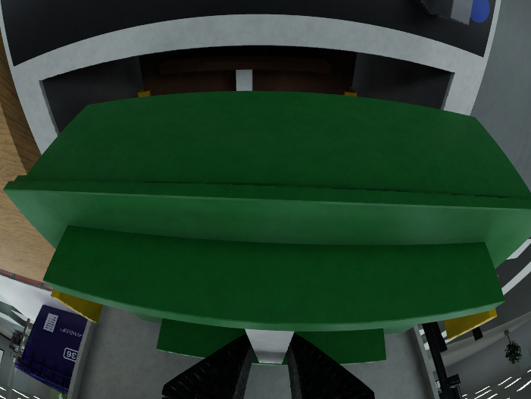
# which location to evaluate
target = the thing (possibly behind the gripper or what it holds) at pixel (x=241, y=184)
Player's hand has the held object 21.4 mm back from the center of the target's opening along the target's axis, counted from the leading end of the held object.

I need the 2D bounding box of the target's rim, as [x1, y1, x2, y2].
[38, 72, 455, 256]
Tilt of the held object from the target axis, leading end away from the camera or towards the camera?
towards
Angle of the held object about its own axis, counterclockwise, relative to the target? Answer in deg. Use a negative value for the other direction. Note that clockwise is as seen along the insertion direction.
1
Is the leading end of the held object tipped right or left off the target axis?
right
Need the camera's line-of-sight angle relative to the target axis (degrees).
40°
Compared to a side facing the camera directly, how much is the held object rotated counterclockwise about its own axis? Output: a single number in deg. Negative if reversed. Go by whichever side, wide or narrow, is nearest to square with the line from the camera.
1
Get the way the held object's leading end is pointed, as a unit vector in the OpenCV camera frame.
[0.05, -0.75, 0.66]
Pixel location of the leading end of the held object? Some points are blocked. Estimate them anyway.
[277, 207]
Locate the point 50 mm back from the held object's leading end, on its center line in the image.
[273, 285]
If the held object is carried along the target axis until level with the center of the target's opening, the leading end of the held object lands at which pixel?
[275, 184]
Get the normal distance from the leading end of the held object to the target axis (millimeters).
22.3 mm
